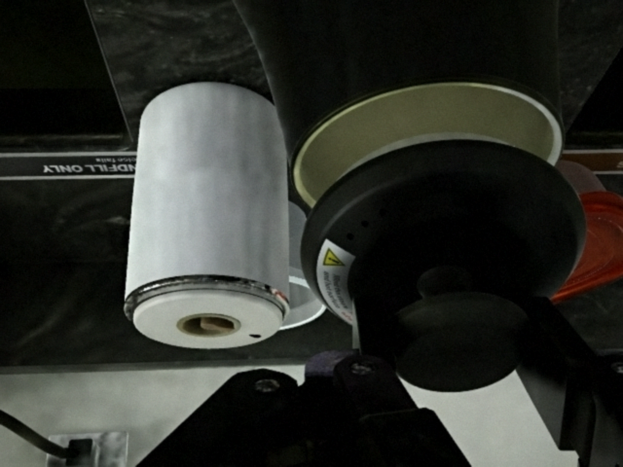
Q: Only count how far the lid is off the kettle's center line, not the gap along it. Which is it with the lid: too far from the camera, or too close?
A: Too far from the camera, 6 mm.
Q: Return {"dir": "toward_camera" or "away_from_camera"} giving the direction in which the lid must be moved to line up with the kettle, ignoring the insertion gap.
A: {"dir": "toward_camera"}
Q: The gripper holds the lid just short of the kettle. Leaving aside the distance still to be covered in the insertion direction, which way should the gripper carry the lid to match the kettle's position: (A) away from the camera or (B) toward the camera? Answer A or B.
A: B
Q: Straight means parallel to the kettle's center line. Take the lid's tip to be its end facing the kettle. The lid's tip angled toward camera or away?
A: away
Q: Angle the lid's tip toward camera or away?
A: toward
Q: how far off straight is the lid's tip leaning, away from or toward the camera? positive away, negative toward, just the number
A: +16°
